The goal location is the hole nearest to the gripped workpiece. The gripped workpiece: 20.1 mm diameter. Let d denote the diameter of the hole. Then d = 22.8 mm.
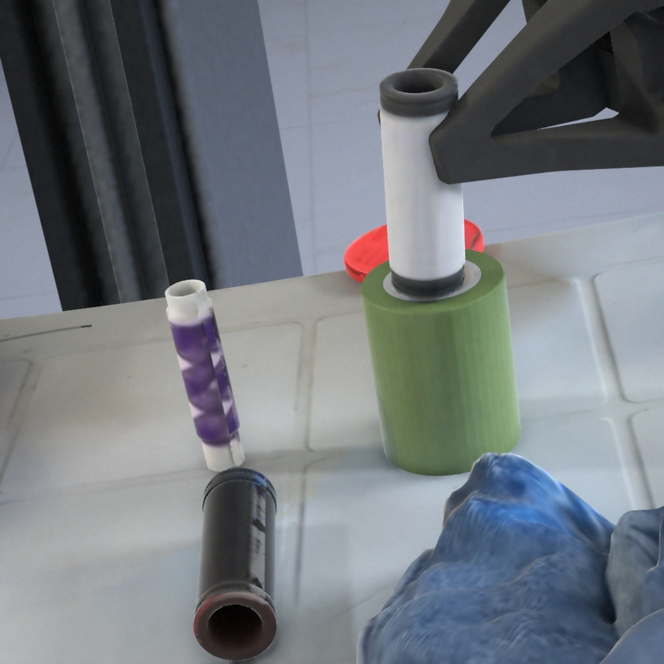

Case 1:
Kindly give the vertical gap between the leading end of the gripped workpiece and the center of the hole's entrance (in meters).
0.0020 m
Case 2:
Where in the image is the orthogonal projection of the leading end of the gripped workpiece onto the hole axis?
(431, 271)
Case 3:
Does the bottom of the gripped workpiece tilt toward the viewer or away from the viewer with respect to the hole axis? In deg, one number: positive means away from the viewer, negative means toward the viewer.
3.8
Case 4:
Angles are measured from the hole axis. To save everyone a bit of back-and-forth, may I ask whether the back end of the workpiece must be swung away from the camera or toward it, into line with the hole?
Away
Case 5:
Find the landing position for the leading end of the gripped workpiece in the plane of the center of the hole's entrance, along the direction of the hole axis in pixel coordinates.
(429, 287)
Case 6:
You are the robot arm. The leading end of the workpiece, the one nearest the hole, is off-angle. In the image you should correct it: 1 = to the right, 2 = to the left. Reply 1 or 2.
1
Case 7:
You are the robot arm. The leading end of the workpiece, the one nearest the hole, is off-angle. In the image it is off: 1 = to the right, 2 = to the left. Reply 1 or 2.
2
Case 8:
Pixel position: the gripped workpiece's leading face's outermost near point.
(430, 299)
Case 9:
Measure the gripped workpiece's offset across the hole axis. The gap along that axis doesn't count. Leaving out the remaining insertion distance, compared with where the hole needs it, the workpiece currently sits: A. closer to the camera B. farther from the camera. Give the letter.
A
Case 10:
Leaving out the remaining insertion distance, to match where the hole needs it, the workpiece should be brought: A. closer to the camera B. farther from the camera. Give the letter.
B
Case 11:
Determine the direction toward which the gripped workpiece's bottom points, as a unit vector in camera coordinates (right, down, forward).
[0.07, 0.85, 0.51]
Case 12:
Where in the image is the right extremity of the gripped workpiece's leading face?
(464, 278)
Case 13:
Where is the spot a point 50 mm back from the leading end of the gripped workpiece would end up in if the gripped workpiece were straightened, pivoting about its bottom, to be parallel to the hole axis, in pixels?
(405, 104)
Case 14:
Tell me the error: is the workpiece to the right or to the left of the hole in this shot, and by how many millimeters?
To the left, 1.1 millimeters
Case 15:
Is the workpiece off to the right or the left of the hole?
It's off to the left.
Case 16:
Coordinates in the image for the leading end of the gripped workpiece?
(428, 281)
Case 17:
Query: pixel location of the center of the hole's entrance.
(431, 278)
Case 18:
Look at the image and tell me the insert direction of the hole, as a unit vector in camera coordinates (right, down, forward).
[0.14, 0.88, 0.45]
